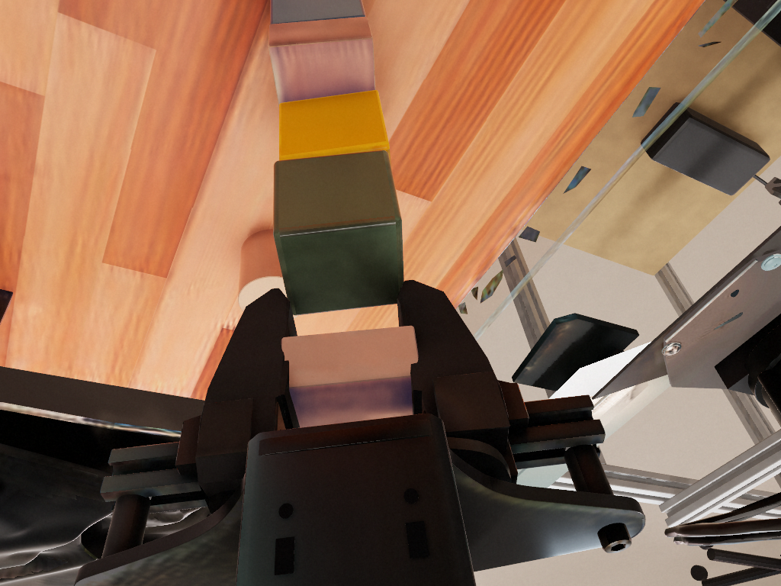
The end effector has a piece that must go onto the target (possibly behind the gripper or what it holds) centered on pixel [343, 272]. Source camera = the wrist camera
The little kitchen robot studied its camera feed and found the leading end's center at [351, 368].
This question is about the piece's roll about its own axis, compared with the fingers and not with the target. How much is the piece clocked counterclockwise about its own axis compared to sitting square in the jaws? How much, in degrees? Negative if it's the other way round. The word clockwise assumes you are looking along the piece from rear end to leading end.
-1.5
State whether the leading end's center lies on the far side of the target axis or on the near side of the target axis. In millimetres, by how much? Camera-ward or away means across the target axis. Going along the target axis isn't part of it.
14 mm to the far side
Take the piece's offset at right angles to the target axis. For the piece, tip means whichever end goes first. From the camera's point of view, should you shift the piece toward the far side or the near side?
The near side
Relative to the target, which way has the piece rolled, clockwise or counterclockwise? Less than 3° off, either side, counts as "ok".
ok
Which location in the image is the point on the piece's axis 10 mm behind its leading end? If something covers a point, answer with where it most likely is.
[354, 403]
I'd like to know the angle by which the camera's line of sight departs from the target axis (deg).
44.3
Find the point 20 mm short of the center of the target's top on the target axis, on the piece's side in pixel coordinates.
[350, 334]
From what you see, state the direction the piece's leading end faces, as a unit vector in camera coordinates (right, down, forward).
[-0.10, -0.71, 0.69]
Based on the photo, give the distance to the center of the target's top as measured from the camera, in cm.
15.4 cm
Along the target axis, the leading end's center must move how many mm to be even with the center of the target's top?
19 mm
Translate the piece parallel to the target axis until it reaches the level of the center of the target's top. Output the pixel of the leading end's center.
[345, 311]
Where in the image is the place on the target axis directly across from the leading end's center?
[350, 330]
